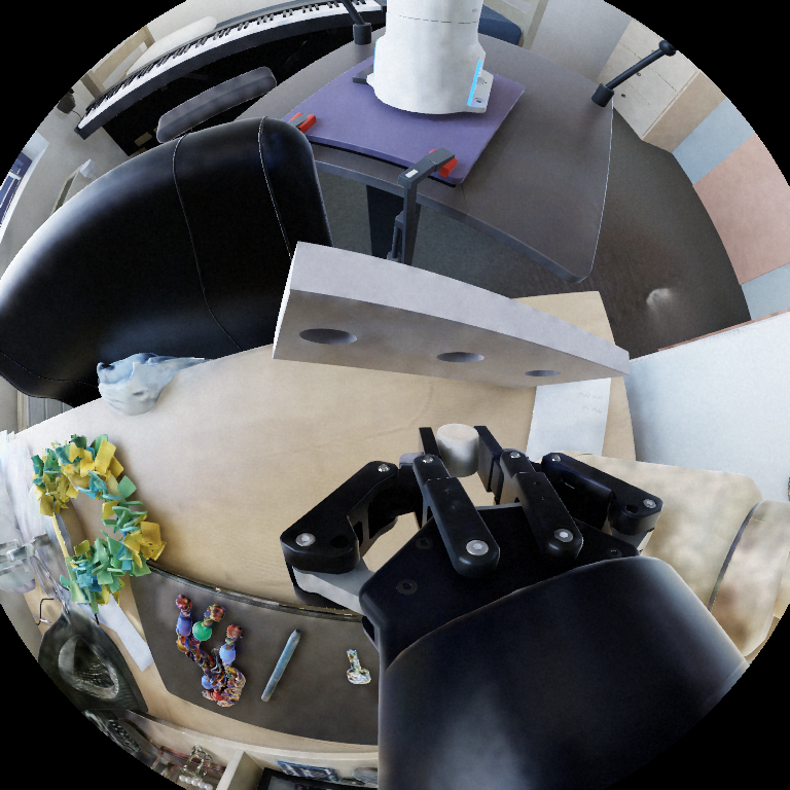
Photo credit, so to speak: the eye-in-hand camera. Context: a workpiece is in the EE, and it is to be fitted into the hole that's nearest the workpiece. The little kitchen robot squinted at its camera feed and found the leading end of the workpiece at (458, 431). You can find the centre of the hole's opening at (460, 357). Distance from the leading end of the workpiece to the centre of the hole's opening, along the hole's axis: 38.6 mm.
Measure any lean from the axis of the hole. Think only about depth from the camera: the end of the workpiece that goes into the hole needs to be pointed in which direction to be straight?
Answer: Away from the camera
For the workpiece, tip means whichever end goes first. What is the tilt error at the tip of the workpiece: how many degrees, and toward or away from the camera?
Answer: 23.2° toward the camera
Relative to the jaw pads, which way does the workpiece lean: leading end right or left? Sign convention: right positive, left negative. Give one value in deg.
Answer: 1.2
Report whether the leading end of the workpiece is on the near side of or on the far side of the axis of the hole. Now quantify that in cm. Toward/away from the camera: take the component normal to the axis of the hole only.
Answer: Hard to tell from this view: somewhere between 0.40 cm to the near side and 0.80 cm to the far side. I'd look again from closer, or from another side.
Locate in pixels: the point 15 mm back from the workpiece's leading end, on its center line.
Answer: (455, 456)
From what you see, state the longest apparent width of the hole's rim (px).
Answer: 48 px
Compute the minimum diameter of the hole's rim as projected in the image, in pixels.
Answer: 10 px
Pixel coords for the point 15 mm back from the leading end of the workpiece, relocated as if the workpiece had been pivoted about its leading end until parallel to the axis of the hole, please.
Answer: (456, 459)
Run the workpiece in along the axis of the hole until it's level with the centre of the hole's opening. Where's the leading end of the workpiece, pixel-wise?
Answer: (460, 357)
